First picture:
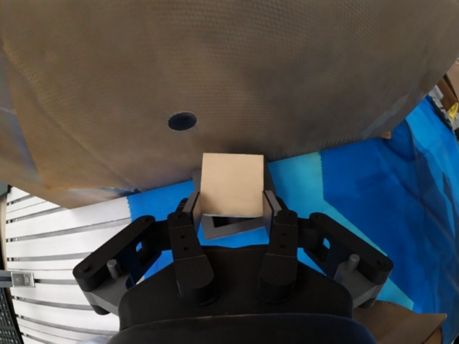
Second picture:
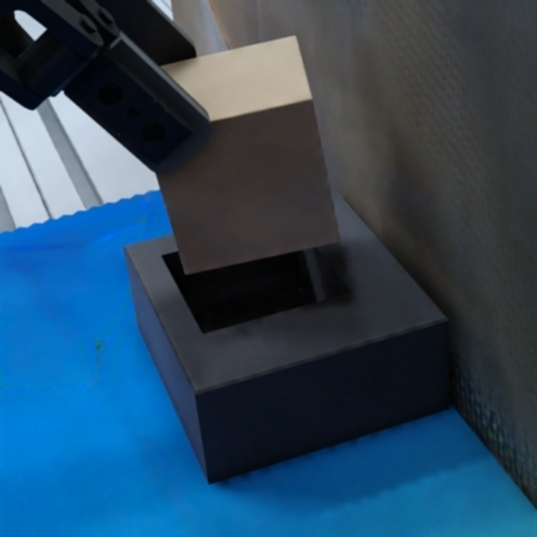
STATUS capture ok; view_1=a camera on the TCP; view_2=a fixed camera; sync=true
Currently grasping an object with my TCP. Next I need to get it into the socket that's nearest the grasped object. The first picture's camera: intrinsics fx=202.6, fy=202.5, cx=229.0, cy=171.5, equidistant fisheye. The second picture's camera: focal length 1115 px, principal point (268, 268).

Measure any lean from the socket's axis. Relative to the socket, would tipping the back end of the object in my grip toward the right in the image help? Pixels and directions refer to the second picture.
Yes

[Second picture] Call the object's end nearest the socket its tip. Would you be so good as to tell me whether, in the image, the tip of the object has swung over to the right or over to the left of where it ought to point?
It has swung 7° over to the right.

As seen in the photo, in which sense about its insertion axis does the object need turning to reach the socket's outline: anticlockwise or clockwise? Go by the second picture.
anticlockwise

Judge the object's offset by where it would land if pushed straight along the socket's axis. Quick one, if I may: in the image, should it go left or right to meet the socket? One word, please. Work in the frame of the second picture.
left

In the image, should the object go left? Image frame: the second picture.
Yes

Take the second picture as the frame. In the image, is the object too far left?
No

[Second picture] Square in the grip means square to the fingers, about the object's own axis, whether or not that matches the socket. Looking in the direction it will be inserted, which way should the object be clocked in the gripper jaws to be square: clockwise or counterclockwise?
Counterclockwise

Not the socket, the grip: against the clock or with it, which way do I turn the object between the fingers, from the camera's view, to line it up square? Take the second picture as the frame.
against

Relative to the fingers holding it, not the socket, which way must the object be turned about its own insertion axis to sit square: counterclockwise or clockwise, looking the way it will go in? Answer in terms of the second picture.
Counterclockwise
